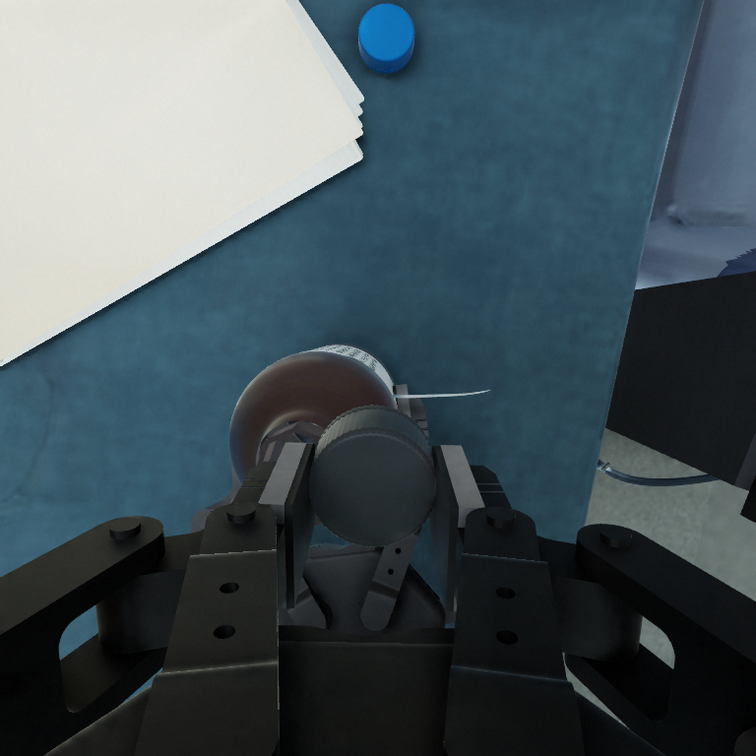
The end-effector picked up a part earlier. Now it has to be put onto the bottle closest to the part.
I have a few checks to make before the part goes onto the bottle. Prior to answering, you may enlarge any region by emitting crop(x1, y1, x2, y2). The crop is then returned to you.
crop(110, 210, 500, 600)
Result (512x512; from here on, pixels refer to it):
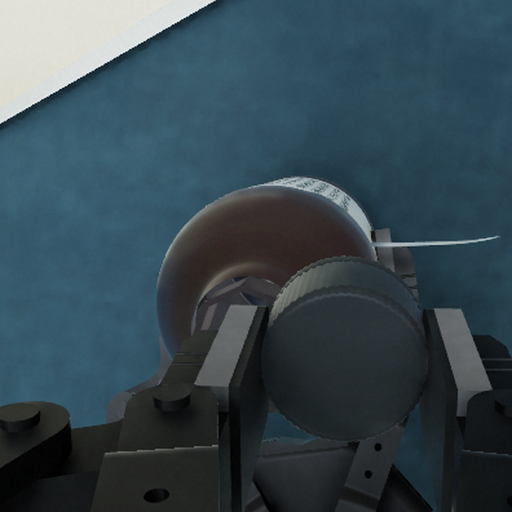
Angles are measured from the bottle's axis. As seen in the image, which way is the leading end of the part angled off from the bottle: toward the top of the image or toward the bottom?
top
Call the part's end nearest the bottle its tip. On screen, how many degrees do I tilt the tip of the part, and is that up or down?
9°, down
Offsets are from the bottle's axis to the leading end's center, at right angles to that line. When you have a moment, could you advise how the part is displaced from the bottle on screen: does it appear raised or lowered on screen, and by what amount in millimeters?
Raised, 8 mm
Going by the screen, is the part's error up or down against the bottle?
The error is up on the screen.
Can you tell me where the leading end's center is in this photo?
(346, 328)
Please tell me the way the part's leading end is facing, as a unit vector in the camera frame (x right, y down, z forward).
[0.01, -0.24, 0.97]
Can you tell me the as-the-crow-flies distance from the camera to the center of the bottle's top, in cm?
19.4 cm
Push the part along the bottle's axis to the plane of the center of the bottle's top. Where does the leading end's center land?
(348, 303)
